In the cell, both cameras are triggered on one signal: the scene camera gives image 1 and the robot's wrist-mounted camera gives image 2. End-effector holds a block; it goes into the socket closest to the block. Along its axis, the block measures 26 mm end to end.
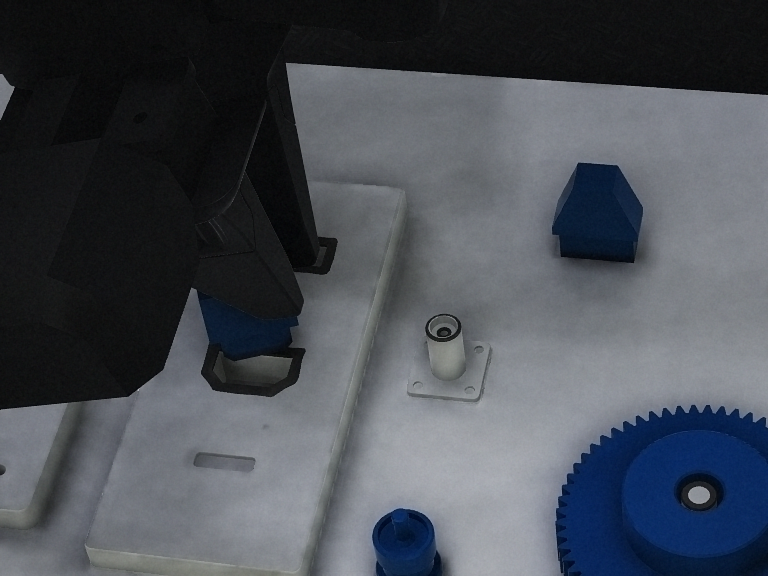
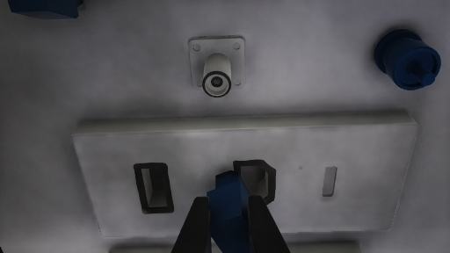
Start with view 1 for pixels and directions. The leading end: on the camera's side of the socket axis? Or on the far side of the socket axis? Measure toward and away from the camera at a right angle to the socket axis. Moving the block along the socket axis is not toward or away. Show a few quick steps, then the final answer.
View 1: leading end at (257, 343), socket at (250, 368)
View 2: leading end at (235, 188), socket at (254, 186)
Let g be the gap along the axis, d the offset away from view 1's camera, and s the offset to the right in view 1
s ≈ 2.9 mm
In view 1 it looks 5.4 mm out along the axis: 0.65 g + 0.76 d = 5.4
In view 2 it looks -7.0 mm across the axis (right is positive): -0.94 d - 0.34 s = -7.0
Solving: g = 0.8 mm, d = 6.4 mm
Answer: far side
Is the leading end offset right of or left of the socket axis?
right
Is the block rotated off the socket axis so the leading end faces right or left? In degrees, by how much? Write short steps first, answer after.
Leading end at (257, 343)
10 mm back along its center line: (250, 316)
If it were straight, that would be at (250, 316)
The difference has a component of 0.0 px left
At about 4.28 px/mm, that's 0.0 / 4.28 = 0.0 mm
Its rear end leans asin(0.0 / 10) = 0° that way
Answer: 0°
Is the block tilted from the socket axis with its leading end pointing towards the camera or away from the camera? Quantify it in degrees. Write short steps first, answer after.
If it were straight, the block would be seen about 41° from end-on
It's seen about 40° from end-on
Its rear end leans 41 - 40 = 1° towards the camera, so its leading end points away from the camera
Answer: 1° away
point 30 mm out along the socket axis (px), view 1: (230, 284)
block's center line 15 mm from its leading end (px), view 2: (236, 217)
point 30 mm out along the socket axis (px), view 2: (261, 251)
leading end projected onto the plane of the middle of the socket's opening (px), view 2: (235, 186)
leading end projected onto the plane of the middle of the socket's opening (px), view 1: (257, 345)
